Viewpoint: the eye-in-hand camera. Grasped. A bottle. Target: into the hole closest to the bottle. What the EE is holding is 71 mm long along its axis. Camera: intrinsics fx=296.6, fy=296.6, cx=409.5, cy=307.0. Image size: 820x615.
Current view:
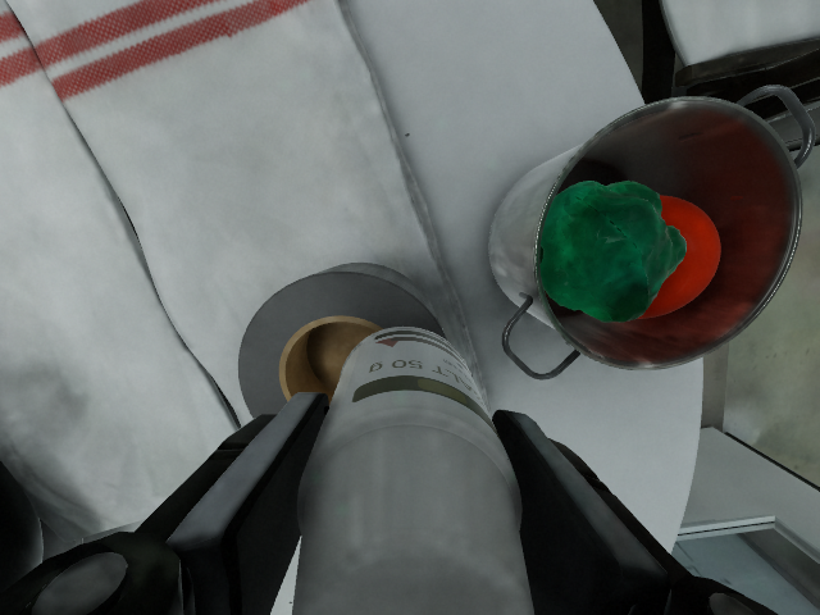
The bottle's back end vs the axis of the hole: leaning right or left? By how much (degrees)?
1° left
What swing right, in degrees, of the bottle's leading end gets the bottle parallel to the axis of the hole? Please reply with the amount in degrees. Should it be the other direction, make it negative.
-1
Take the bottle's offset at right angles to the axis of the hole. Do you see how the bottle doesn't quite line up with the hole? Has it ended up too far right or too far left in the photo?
It's ended up too far right.
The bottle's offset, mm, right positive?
22.8 mm
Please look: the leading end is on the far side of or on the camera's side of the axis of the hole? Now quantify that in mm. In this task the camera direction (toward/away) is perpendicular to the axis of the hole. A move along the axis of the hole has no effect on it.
11.4 mm to the camera's side
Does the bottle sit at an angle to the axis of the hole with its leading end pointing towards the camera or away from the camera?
Away
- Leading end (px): (407, 389)
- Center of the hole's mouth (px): (346, 379)
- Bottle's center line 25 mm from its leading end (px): (407, 431)
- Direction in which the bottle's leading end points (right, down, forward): [-0.02, -0.16, 0.99]
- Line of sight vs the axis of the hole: 28°
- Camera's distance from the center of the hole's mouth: 12.9 cm
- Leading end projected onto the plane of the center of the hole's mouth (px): (406, 364)
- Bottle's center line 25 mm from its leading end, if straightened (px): (408, 437)
